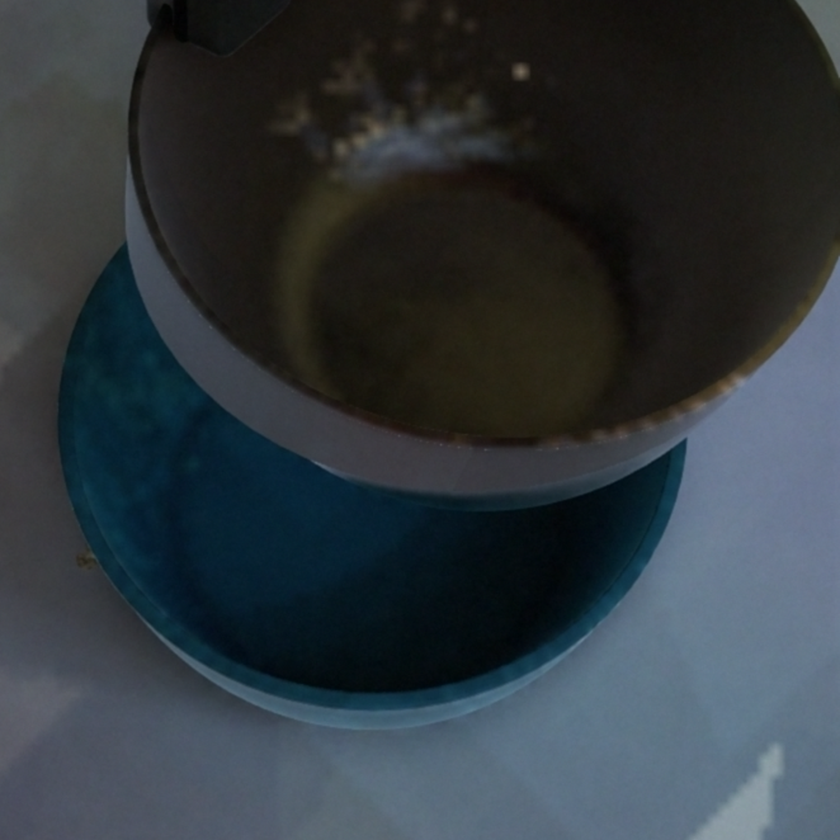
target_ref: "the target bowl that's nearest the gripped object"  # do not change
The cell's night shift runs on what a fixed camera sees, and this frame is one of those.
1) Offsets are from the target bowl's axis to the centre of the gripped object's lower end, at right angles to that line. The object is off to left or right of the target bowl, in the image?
Right
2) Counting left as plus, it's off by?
-15.2 mm
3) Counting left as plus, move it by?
15.2 mm
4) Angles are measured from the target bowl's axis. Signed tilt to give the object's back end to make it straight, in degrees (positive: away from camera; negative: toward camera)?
-6°
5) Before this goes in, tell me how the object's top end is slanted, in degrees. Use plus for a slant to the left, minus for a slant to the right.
-2°
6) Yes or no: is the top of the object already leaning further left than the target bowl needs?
no
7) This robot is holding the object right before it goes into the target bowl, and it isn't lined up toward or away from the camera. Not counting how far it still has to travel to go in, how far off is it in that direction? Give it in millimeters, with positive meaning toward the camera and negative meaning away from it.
-10.5 mm
